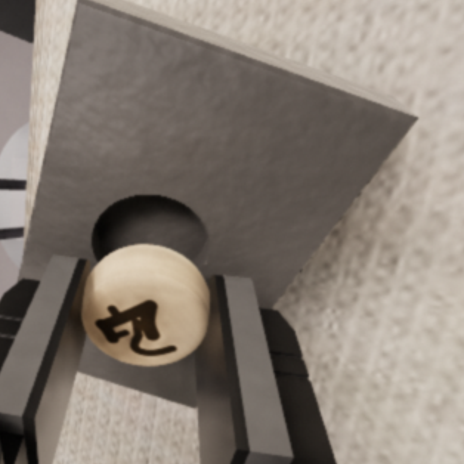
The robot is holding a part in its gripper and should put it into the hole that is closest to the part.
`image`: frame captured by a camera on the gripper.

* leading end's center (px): (146, 288)
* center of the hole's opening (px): (149, 246)
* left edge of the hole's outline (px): (91, 239)
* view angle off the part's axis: 40°
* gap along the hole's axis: 11.5 mm
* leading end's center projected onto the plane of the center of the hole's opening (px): (150, 255)
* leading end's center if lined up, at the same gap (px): (144, 278)
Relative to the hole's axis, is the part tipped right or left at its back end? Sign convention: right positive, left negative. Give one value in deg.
1
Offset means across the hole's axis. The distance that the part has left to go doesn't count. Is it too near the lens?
No
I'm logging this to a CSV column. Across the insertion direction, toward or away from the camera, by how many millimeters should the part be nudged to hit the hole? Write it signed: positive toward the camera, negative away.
2.6
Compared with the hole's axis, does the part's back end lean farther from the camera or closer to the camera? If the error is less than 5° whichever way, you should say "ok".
ok
